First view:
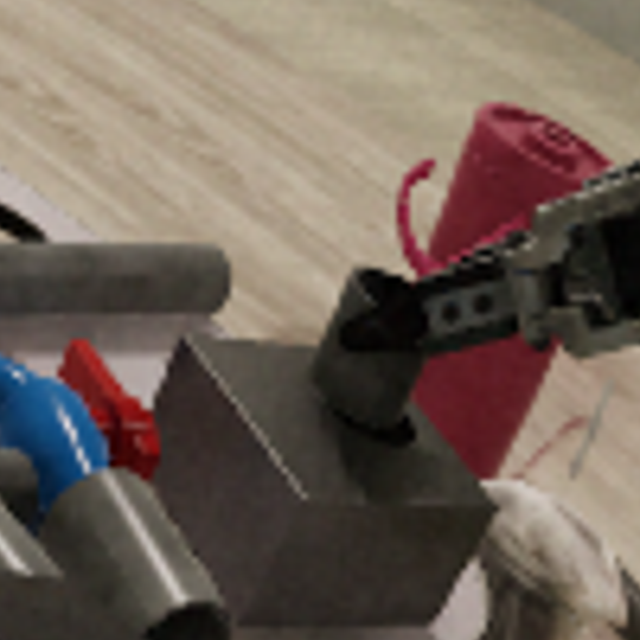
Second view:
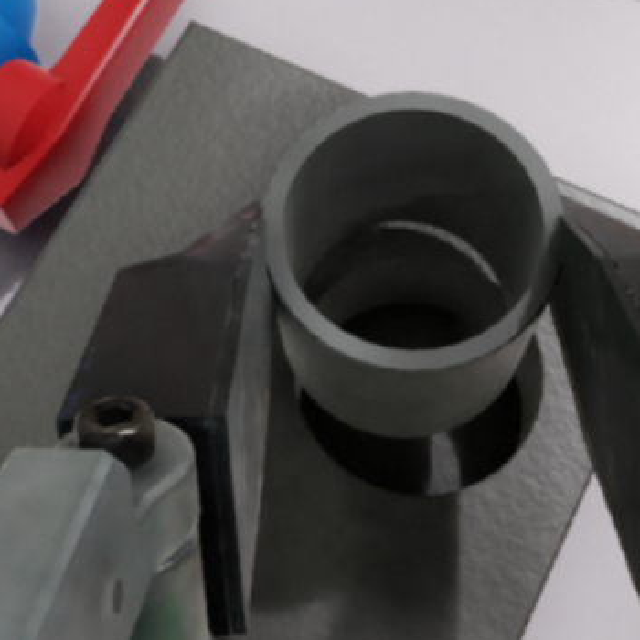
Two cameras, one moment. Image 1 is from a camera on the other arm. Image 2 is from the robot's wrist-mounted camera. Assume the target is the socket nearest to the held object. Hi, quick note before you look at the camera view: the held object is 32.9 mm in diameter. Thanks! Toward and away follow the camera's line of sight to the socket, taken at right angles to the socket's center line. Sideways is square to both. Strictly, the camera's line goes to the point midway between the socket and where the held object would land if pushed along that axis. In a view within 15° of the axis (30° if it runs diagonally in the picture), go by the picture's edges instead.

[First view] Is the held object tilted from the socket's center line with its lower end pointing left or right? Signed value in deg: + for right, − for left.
-1
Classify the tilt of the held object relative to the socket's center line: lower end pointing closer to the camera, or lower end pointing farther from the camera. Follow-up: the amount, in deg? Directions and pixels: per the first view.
1° farther
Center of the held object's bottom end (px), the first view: (354, 393)
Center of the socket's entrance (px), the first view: (370, 411)
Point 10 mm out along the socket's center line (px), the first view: (383, 382)
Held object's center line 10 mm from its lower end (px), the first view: (368, 364)
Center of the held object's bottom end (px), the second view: (401, 317)
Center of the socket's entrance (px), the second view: (417, 370)
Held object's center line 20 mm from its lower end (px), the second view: (407, 266)
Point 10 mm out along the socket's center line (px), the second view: (422, 348)
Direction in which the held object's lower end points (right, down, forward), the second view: [0.07, 0.35, 0.93]
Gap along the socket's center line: 2.7 mm
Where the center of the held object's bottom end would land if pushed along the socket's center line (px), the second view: (401, 324)
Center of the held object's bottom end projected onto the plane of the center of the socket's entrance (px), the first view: (351, 401)
